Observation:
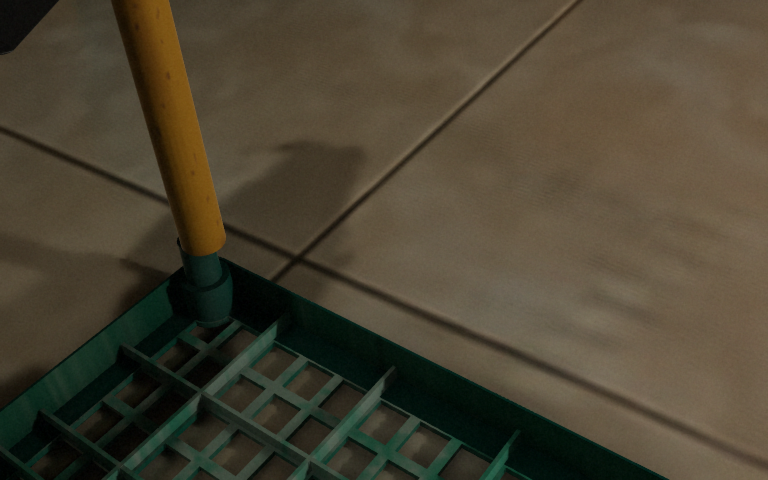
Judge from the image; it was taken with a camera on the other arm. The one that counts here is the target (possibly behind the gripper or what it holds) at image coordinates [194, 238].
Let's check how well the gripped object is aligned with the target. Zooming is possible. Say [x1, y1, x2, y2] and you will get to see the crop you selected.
[120, 130, 310, 320]
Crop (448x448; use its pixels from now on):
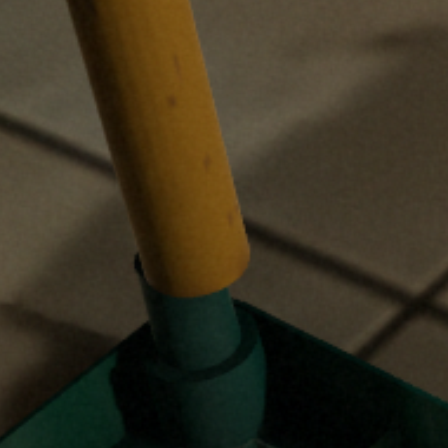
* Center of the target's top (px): (175, 255)
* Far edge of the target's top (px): (168, 231)
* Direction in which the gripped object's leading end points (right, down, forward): [0.07, 0.76, 0.65]
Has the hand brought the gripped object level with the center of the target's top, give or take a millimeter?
No
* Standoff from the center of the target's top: 2.6 mm
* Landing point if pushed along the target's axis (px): (200, 273)
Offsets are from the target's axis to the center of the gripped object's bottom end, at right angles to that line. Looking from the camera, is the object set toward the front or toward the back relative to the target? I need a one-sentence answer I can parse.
It is set toward the front.
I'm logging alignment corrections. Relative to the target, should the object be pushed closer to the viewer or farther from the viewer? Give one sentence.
It should be pushed farther from the viewer.
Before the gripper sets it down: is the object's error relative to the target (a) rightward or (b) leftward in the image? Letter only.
a
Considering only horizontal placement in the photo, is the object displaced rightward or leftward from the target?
It's displaced rightward.
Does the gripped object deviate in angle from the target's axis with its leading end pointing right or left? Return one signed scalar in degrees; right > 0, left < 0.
0
